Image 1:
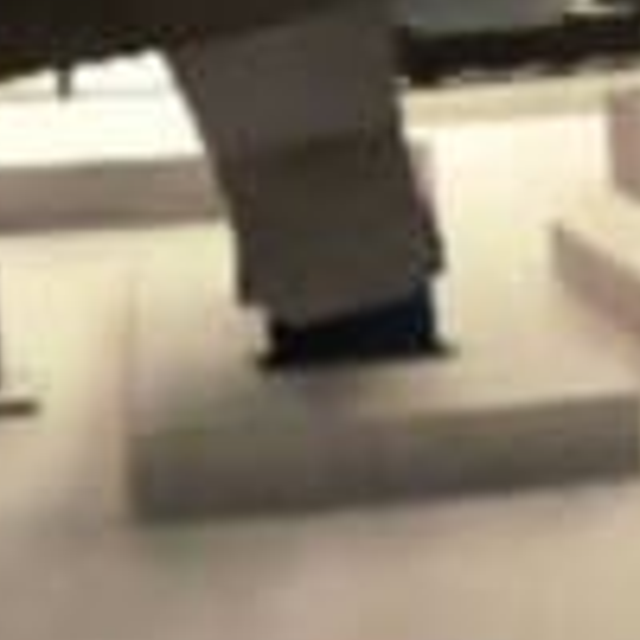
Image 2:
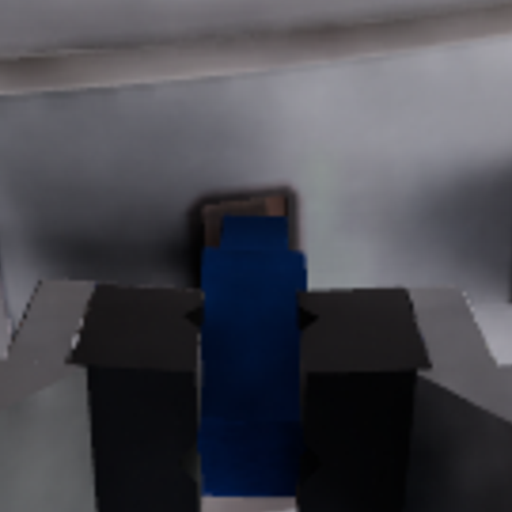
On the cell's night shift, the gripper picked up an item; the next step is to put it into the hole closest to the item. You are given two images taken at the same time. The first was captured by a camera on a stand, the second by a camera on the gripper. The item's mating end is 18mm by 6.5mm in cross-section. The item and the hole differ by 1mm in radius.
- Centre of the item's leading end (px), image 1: [353, 344]
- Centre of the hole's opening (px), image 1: [353, 356]
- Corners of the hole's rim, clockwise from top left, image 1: [257, 354], [439, 339], [452, 357], [262, 372]
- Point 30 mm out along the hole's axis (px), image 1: [337, 80]
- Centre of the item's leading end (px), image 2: [254, 286]
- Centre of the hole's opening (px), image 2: [249, 279]
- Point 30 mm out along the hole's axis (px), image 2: [319, 490]
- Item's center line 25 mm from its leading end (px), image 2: [254, 452]
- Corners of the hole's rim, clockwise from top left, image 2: [202, 206], [287, 195], [292, 343], [214, 355]
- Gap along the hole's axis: 0.12 cm
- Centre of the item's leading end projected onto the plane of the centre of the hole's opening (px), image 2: [252, 279]
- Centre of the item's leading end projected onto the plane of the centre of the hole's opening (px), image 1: [354, 355]
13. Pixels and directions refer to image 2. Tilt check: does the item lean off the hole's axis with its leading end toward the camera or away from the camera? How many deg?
Away, 5.6 degrees
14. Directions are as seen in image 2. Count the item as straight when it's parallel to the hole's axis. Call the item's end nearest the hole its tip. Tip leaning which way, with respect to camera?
Away from the camera.
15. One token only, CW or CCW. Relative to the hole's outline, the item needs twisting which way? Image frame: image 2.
CCW
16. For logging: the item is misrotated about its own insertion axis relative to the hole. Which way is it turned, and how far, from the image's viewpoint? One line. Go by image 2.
clockwise 2.8 degrees
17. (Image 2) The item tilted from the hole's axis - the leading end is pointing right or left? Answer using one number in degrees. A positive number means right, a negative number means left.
9.9
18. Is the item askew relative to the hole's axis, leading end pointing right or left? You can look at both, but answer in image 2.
Right
